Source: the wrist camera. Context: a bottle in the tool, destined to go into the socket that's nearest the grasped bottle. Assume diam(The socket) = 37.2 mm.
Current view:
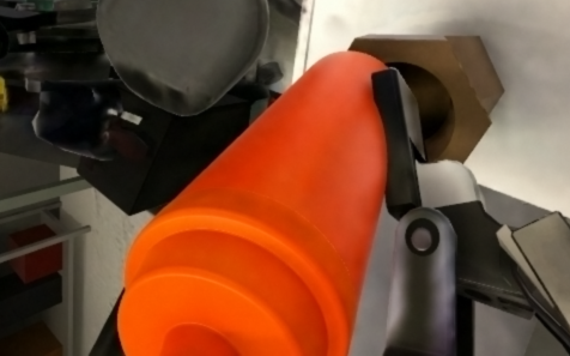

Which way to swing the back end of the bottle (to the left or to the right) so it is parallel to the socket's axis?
right
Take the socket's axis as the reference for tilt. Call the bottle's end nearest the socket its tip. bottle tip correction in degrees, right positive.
-2
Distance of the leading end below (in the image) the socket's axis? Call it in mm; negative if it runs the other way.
-5.8
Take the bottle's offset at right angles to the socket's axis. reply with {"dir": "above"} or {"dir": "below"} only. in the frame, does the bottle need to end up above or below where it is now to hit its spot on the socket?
{"dir": "below"}
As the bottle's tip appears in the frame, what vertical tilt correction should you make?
Tip tilted down
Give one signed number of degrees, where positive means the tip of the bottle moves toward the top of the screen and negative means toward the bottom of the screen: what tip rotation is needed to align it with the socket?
-10
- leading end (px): (351, 100)
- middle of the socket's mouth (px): (397, 117)
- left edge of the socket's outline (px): (342, 115)
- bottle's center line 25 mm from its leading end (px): (333, 132)
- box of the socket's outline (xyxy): [343, 62, 455, 171]
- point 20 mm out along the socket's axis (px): (392, 133)
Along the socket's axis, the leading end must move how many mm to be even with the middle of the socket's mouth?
Can't tell exactly when looking along the axis: probably 0 to 6 mm. A look from the side would help.
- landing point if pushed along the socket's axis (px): (353, 98)
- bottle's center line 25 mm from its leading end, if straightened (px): (335, 117)
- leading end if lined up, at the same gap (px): (396, 119)
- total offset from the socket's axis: 16.2 mm
